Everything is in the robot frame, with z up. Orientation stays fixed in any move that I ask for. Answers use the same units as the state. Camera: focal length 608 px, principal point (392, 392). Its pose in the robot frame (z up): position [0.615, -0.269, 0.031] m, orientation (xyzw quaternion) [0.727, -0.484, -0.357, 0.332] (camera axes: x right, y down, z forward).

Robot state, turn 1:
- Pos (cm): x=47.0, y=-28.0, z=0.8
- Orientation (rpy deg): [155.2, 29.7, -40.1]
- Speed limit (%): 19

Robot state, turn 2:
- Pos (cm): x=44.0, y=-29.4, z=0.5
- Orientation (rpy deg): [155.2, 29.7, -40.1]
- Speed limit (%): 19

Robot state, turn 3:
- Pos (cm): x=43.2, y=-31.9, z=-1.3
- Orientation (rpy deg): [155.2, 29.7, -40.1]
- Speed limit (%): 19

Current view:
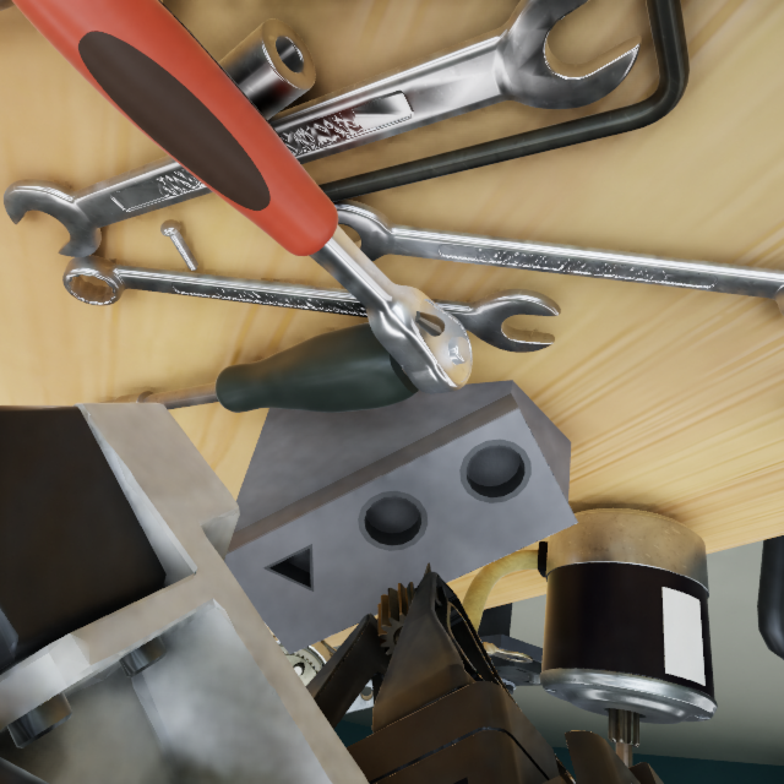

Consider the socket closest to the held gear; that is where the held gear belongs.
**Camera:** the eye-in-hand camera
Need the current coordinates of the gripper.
x=43.2, y=-31.9, z=-1.3

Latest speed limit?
19%

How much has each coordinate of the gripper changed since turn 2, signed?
x=-0.8, y=-2.5, z=-1.8
